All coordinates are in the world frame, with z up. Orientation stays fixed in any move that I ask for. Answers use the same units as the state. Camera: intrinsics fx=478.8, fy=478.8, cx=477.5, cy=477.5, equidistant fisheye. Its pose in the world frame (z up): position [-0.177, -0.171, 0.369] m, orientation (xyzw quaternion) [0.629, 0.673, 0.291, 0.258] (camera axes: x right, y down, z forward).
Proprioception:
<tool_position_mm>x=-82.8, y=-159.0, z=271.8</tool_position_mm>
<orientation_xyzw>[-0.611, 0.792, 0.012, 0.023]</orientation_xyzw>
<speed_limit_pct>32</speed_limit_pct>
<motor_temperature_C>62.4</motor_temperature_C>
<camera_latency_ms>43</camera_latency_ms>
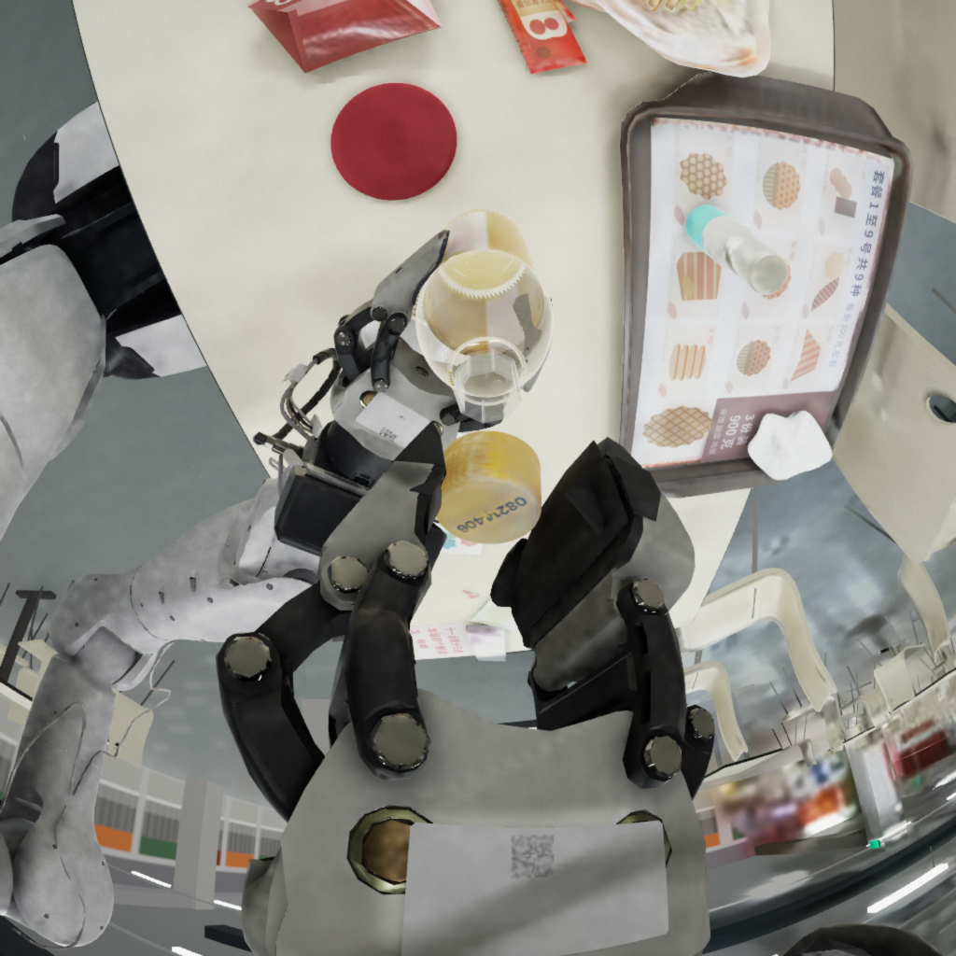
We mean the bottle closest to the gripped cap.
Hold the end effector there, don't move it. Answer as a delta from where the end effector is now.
x=0.0, y=0.0, z=0.0
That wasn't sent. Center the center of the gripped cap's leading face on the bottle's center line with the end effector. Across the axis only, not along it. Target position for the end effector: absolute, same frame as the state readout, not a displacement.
x=-80.2, y=-157.8, z=271.8
